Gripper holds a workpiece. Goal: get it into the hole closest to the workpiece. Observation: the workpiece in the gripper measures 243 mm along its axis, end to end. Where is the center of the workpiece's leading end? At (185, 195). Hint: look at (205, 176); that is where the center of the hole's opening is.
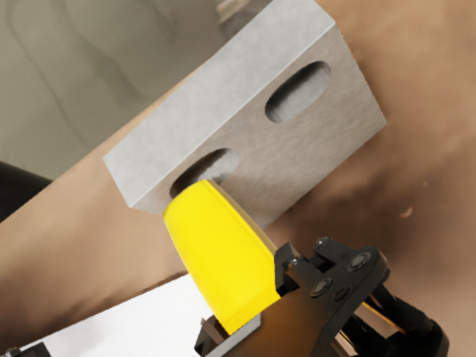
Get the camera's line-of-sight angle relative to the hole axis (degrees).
61 degrees

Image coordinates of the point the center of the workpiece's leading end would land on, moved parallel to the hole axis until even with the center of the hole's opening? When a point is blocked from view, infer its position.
(182, 190)

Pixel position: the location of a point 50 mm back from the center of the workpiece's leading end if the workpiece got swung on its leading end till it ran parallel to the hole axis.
(249, 298)

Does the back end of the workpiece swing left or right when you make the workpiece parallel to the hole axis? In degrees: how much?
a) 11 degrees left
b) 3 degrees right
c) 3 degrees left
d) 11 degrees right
c

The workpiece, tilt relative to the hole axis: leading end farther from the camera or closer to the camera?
closer

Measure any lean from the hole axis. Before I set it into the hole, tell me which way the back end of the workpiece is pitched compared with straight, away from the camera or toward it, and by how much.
Away from the camera by 4°

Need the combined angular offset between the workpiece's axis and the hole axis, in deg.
5 degrees
